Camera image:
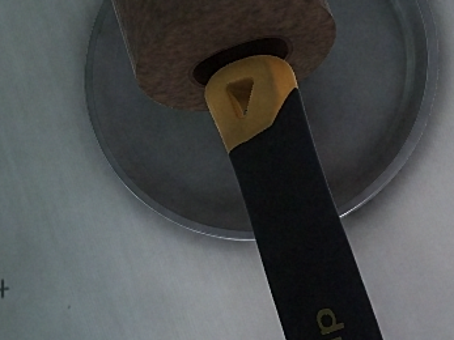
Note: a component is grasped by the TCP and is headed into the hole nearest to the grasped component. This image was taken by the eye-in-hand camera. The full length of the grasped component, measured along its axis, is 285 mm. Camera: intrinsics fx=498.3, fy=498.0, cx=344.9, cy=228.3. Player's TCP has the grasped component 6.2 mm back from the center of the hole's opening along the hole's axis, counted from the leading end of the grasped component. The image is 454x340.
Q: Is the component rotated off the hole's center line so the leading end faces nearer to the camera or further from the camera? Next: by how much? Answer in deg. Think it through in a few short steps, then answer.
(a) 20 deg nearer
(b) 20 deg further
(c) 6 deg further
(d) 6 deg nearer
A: If it were straight, the component would be seen about 62° from end-on
It's seen about 56° from end-on
Its tail end leans 62 - 56 = 6° nearer to the camera, so its leading end points further from the camera
=> c

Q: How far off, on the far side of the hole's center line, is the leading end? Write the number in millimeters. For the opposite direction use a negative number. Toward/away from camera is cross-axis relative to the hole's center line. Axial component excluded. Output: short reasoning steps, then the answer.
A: Leading end at (244,70), hole at (241,63)
Gap along the axis ≈ 6.2 mm
Pushed straight in, it lands at (240,57)
Its miss has a component of 6.2 px nearer to the camera
Scale that way ≈ 1.25 px/mm
Offset = 6.2 / 1.25 = 5.0 mm
=> -5.0

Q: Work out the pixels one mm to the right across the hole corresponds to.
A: 2.4

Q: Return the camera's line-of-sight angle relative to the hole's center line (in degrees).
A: 62 deg

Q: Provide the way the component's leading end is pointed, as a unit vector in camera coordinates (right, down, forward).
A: [-0.31, -0.92, 0.25]

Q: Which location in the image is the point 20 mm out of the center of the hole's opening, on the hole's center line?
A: (256,106)

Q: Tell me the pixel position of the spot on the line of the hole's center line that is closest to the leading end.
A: (246,76)

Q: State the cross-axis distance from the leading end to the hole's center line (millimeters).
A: 5.0 mm
